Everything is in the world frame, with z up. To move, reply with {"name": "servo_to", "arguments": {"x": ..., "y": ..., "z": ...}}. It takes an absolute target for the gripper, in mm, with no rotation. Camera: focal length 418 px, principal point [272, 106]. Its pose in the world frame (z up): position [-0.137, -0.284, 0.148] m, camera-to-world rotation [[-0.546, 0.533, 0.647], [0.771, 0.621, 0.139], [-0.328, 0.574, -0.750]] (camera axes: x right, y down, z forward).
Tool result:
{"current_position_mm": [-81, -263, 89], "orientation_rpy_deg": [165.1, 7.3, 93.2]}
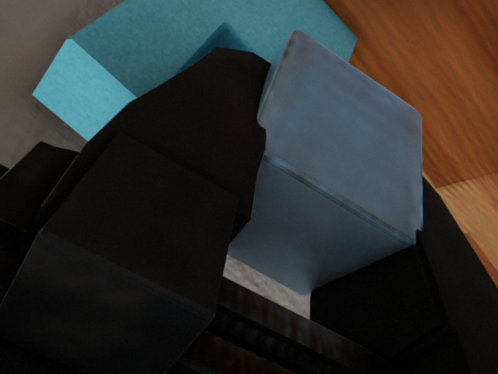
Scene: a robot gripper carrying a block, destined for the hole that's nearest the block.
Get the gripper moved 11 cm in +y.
{"name": "servo_to", "arguments": {"x": -81, "y": -153, "z": 89}}
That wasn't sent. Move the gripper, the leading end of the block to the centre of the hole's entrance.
{"name": "servo_to", "arguments": {"x": -79, "y": -278, "z": 64}}
